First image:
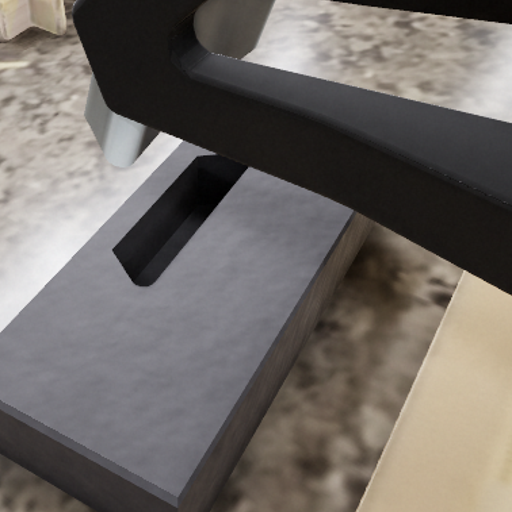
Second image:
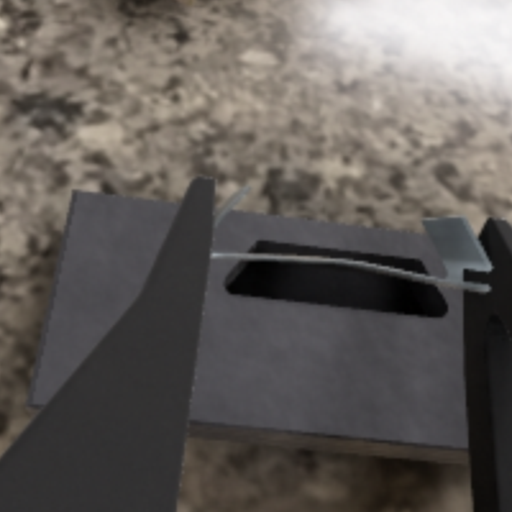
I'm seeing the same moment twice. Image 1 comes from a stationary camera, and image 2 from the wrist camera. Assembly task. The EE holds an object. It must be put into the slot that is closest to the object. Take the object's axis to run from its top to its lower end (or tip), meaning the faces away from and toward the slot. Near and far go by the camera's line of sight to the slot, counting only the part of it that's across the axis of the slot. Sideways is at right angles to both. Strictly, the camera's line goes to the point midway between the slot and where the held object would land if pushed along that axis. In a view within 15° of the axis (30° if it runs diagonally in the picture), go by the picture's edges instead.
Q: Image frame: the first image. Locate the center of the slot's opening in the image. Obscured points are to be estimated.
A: (182, 207)
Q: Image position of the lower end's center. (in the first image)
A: (171, 83)
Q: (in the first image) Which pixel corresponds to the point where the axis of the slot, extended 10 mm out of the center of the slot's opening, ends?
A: (181, 168)
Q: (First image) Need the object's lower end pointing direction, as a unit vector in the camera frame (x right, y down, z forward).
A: [-0.17, 0.62, 0.77]
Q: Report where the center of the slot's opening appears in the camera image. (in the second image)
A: (338, 277)
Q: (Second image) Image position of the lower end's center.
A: (326, 237)
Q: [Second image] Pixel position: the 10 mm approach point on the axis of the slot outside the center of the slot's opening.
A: (347, 263)
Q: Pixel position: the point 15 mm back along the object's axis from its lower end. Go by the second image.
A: (343, 237)
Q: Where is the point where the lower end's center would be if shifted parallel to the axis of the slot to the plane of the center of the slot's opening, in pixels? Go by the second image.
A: (298, 289)
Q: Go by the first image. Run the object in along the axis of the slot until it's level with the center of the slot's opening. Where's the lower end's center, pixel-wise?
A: (177, 235)
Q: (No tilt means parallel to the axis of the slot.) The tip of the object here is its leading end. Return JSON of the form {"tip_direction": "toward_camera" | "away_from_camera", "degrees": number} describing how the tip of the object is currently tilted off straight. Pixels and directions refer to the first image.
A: {"tip_direction": "away_from_camera", "degrees": 7}
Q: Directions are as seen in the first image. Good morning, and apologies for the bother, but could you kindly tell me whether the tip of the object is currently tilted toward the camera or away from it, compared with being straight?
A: Away
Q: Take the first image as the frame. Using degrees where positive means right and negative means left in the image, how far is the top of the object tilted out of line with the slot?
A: 17°
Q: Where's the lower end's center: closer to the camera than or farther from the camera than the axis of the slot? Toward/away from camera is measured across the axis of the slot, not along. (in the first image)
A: Closer
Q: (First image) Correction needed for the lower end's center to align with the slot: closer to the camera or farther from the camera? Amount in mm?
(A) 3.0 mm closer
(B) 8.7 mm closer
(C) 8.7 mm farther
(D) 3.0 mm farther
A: C
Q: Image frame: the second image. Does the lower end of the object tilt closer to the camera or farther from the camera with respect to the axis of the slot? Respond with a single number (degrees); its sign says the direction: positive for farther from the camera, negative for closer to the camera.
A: 15
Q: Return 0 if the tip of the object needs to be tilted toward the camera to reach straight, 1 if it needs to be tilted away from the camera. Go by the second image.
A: 0
